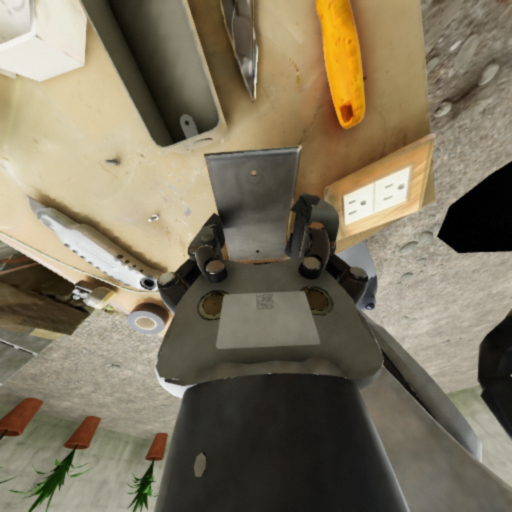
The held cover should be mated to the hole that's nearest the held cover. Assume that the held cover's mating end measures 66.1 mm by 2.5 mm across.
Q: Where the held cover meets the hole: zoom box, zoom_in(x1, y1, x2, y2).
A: zoom_in(180, 90, 370, 280)
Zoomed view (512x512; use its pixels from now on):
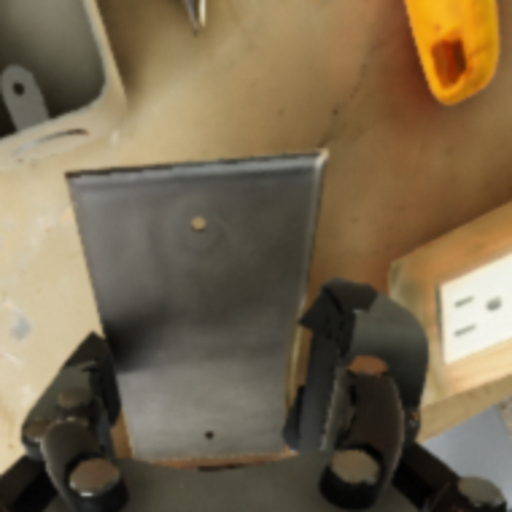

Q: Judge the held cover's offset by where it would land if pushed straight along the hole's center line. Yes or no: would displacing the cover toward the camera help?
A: Yes

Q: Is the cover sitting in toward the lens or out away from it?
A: out

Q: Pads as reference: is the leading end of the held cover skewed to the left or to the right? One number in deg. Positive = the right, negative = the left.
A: -1
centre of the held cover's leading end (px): (209, 456)
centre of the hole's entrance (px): (216, 471)
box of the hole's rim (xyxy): [136, 460, 296, 482]
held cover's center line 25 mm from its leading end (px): (208, 414)
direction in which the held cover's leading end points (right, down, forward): [0.03, 0.69, 0.72]
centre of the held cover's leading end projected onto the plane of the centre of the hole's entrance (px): (209, 462)
